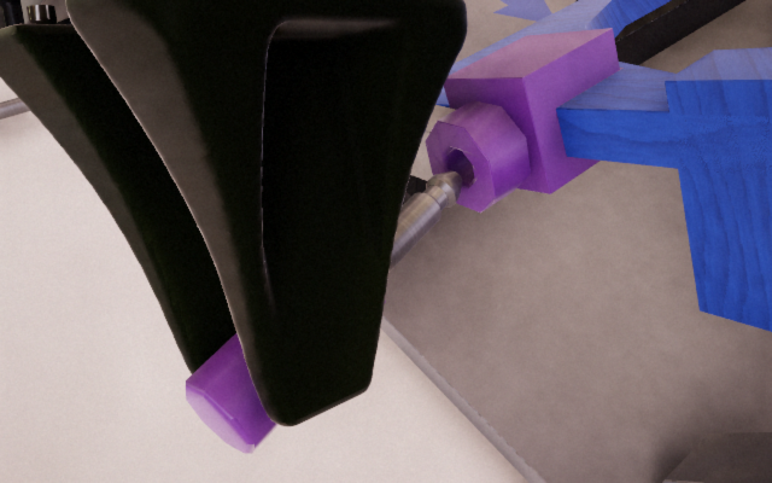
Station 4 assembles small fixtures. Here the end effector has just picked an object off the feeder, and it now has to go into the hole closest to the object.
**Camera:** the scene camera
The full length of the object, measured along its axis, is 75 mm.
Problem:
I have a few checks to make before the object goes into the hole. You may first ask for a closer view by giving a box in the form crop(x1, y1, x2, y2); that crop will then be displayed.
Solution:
crop(340, 80, 540, 280)
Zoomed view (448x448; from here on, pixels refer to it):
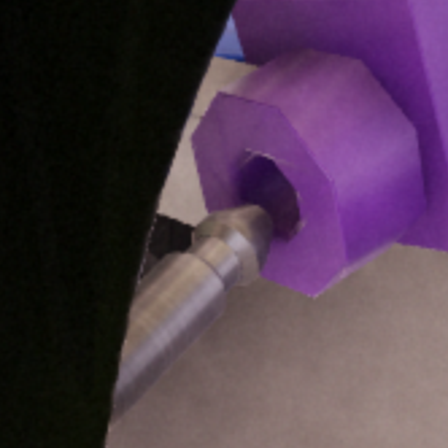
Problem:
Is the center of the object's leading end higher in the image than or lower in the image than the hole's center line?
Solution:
Lower
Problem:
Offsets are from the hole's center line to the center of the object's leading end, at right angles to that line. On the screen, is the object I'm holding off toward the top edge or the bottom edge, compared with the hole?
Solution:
bottom
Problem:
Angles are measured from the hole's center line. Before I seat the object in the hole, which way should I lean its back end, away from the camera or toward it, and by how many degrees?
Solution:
Away from the camera, by 9 degrees.
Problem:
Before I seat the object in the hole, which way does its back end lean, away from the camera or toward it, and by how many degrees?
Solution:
Toward the camera, by 9 degrees.
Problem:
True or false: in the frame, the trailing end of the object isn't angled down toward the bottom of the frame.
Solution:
False
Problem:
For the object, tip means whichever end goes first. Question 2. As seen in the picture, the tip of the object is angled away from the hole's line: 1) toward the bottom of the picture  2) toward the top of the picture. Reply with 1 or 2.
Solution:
2
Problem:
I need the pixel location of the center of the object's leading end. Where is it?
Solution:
(257, 219)
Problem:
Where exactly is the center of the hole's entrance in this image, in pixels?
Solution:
(265, 195)
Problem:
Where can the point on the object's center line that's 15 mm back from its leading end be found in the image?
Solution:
(174, 304)
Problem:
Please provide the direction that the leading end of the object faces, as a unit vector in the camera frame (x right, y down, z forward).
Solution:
[0.60, -0.60, 0.53]
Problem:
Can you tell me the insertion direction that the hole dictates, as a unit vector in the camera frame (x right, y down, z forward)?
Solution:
[0.76, -0.50, 0.41]
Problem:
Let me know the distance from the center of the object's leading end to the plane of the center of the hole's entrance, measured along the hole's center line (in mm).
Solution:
2
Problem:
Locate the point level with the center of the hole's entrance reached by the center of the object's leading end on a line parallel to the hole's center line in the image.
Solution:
(271, 210)
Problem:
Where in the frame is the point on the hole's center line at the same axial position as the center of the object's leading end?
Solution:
(251, 204)
